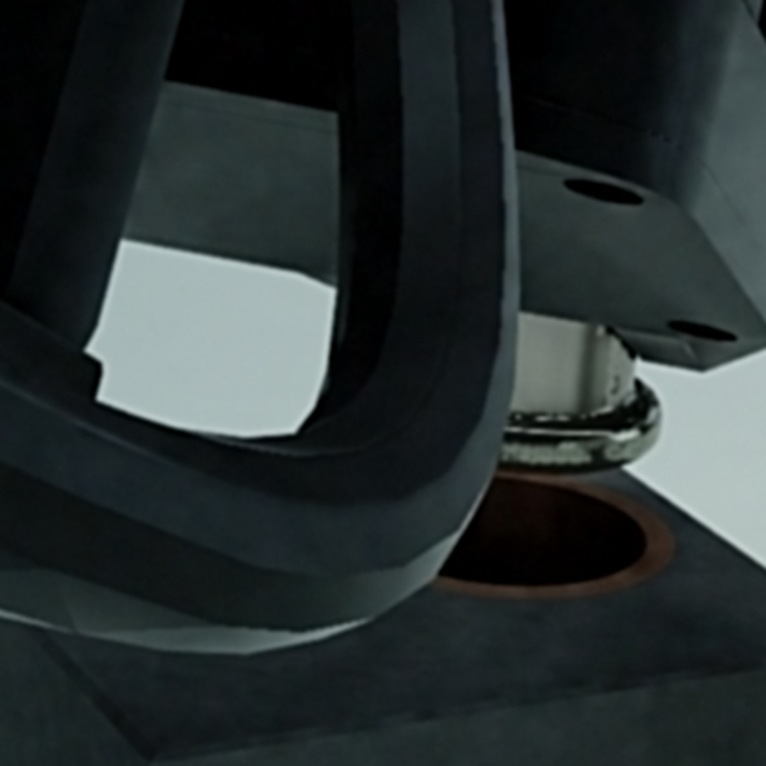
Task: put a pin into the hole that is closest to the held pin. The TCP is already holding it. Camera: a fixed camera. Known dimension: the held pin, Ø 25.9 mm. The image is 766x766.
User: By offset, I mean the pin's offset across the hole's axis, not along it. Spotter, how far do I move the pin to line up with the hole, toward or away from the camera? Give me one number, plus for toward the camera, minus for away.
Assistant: +2.0 mm
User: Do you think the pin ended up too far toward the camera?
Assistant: No
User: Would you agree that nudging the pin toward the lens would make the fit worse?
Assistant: No
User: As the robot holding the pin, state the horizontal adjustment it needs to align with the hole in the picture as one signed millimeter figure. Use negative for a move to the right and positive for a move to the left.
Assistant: +0.9 mm
